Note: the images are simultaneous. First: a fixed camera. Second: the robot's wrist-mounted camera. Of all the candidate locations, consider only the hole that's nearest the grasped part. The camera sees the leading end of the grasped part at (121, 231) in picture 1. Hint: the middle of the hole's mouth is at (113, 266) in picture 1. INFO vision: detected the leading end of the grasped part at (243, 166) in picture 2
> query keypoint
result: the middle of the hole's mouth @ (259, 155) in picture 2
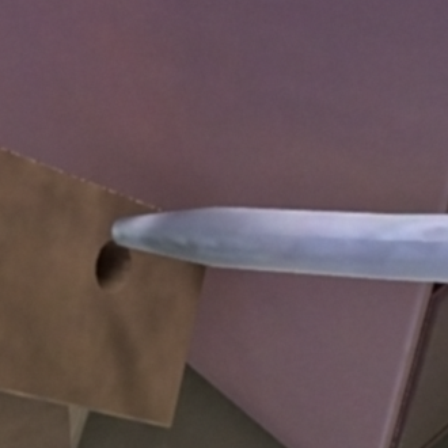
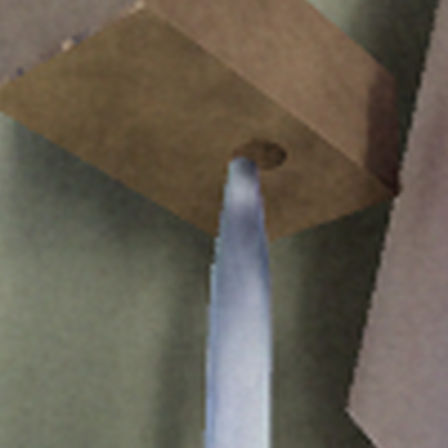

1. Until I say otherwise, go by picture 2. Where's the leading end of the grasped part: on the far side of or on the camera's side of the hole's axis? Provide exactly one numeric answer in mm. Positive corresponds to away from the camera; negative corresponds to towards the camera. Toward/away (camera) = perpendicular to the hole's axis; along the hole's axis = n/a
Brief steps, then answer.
Picture 2: leading end at (243, 166), hole at (259, 155)
Picture 1: leading end at (121, 231), hole at (113, 266)
Let g be the gap along the axis, d the offset away from picture 2's camera, and s the offset to the right in picture 2
s ≈ -2.0 mm
In picture 2 it looks 1.3 mm out along the axis: 0.84 g + 0.54 d = 1.3
In picture 1 it looks -4.2 mm across the axis (down is positive): 0.71 d - 0.71 s = -4.2
Solving: g = 6.6 mm, d = -7.9 mm
=> -7.9

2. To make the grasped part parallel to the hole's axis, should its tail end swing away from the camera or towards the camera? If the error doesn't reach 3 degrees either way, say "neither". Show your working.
If it were straight, the grasped part would be seen about 58° from end-on
It's seen about 52° from end-on
Its tail end leans 58 - 52 = 6° towards the camera, so its leading end points away from the camera
=> away

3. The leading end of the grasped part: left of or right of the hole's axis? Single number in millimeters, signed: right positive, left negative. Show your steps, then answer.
Leading end at (243, 166), hole at (259, 155)
Gap along the axis ≈ 6.6 mm
Pushed straight in, it lands at (244, 119)
Its miss has a component of 16.4 px left
Scale that way ≈ 8.25 px/mm
Offset = 16.4 / 8.25 = 2.0 mm
=> -2.0
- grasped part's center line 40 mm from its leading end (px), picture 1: (393, 241)
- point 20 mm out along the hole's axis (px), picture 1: (237, 287)
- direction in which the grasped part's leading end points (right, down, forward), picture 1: [-0.75, -0.17, 0.64]
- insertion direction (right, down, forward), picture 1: [-0.78, -0.25, 0.58]
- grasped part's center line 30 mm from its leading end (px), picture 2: (241, 395)
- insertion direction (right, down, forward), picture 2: [0.01, -0.94, 0.33]
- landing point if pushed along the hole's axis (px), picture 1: (81, 225)

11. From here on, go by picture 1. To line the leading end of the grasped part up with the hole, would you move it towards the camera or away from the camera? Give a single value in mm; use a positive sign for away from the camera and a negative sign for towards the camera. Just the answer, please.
6.9
